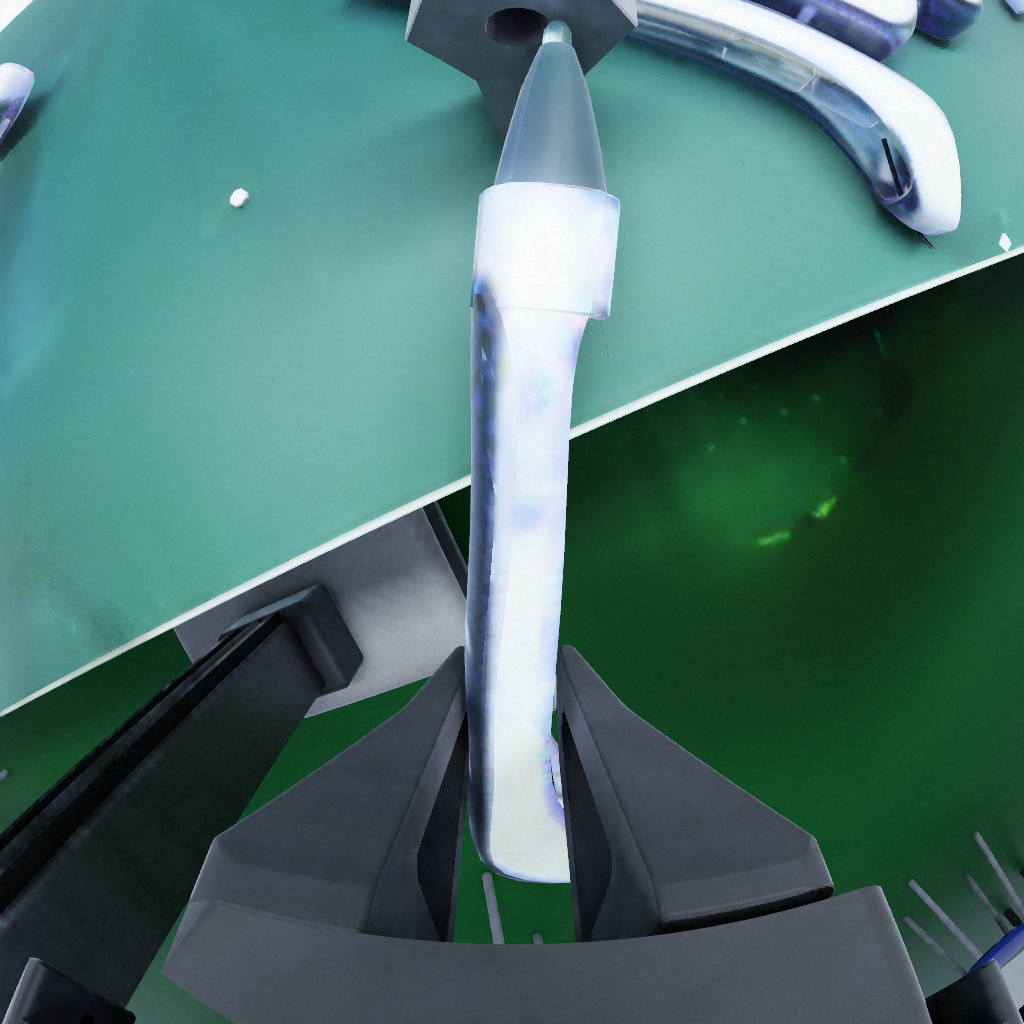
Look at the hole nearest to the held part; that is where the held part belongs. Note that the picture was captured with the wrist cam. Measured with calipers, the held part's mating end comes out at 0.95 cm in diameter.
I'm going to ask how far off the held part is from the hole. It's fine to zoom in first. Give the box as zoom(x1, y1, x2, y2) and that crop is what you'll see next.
zoom(450, 0, 710, 260)
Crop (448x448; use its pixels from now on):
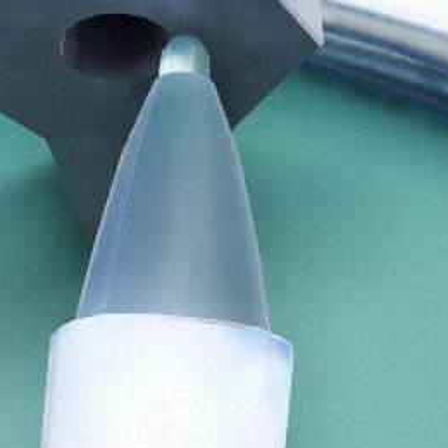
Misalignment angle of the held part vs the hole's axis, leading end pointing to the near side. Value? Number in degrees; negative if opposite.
+10
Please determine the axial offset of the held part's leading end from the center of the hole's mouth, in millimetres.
2.6 mm
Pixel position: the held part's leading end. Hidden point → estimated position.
(185, 41)
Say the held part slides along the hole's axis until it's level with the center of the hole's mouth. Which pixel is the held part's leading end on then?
(184, 24)
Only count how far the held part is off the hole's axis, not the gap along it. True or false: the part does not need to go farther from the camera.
False
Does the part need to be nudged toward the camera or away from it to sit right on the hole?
Away from it
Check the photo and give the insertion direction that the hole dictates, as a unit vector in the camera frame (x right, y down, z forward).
[0.03, -0.98, -0.18]
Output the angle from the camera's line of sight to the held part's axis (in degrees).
57°
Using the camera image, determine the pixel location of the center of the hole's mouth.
(117, 48)
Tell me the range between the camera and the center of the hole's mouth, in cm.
10.2 cm
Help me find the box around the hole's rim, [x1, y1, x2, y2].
[60, 13, 174, 80]
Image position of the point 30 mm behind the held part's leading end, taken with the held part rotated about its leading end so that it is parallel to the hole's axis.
(184, 292)
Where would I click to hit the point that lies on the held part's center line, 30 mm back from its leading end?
(183, 313)
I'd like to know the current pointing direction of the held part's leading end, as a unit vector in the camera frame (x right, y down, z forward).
[0.02, -0.94, -0.34]
